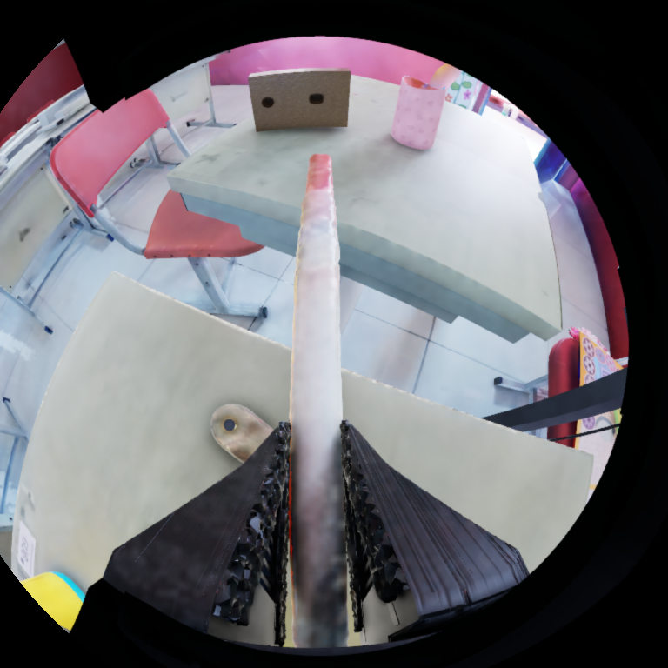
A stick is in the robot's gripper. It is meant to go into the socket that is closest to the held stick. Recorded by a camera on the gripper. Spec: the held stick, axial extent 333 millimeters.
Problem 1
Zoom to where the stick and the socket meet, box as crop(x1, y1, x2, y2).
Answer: crop(230, 90, 390, 250)
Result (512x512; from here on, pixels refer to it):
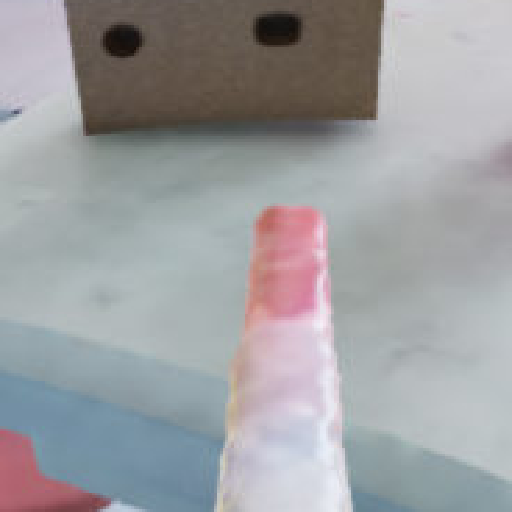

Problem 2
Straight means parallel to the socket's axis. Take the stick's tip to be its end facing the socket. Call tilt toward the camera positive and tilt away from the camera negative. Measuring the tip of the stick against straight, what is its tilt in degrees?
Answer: -7°

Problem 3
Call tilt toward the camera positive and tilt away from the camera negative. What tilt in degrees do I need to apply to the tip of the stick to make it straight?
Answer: +7°

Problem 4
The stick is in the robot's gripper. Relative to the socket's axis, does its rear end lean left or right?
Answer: left

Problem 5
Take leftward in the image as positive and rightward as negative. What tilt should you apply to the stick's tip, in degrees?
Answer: 2°
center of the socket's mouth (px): (277, 29)
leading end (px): (290, 230)
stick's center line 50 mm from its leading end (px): (287, 318)
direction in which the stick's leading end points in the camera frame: [-0.02, -0.87, 0.50]

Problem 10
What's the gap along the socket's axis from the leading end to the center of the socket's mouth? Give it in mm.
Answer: Hard to tell at this size: probably 174 to 216 mm. A closer look would settle it.
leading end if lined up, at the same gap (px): (291, 230)
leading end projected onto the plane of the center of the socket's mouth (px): (276, 29)
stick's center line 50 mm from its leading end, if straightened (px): (298, 339)
